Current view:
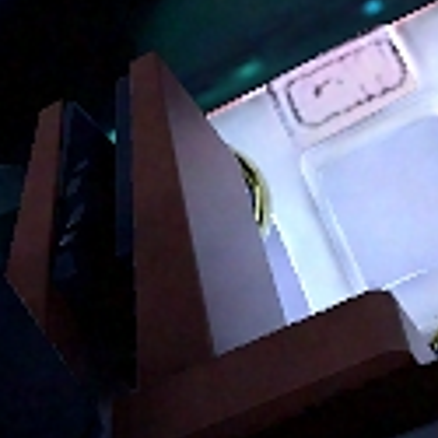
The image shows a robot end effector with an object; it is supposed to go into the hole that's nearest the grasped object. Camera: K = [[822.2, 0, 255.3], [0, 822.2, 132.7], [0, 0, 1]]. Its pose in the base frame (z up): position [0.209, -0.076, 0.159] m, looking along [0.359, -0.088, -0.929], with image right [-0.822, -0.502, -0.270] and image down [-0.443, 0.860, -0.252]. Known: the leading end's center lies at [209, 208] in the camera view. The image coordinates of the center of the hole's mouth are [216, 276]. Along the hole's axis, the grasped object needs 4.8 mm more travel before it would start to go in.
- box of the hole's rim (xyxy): [126, 176, 315, 380]
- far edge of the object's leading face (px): [151, 186]
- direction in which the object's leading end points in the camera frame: [0.27, 0.09, 0.96]
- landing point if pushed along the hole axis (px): [218, 212]

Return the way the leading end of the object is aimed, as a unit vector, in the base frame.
[0.09, -0.14, -0.99]

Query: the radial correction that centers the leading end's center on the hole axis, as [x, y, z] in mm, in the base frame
[-5.9, 9.9, 0.0]

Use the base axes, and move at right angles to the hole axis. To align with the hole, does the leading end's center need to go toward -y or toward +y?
+y

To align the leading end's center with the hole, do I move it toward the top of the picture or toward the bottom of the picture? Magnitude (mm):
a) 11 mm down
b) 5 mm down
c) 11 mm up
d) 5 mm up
a

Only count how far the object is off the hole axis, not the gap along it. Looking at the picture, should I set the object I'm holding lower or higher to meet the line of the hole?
lower

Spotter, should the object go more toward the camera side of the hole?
Yes

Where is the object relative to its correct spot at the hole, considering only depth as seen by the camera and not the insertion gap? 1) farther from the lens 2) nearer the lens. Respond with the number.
1

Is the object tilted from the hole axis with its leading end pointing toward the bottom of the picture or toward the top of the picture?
up

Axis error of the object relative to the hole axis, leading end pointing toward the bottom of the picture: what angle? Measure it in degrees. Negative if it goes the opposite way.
-9

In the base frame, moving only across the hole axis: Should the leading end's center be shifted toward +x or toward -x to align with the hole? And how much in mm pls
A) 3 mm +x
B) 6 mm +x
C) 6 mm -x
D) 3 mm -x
C
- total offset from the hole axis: 12 mm
